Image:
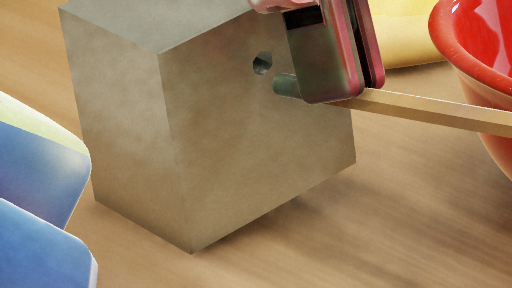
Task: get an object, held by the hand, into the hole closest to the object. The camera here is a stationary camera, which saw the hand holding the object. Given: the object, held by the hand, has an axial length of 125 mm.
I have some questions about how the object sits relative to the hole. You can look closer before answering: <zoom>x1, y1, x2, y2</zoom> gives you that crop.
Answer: <zoom>220, 40, 320, 140</zoom>
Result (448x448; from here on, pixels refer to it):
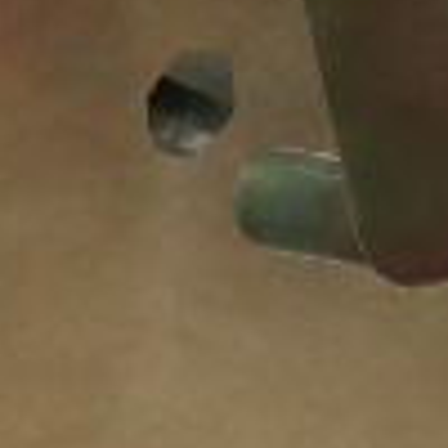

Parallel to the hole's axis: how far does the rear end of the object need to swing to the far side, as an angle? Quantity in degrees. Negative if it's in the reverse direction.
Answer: 4

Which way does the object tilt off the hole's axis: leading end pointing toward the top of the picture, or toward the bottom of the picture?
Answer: Down

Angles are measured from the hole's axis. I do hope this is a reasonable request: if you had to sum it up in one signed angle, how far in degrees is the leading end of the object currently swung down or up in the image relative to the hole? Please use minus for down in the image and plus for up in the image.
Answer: -10°

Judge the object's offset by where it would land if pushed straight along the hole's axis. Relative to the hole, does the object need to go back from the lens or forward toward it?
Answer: Back from the lens, 1.7 mm.

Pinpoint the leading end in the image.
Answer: [266, 197]

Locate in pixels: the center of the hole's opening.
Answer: [191, 103]

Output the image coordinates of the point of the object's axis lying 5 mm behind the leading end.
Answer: [317, 206]

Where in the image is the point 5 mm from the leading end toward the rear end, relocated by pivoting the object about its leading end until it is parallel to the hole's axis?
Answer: [316, 220]

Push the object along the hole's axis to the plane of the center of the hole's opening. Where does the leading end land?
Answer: [152, 145]
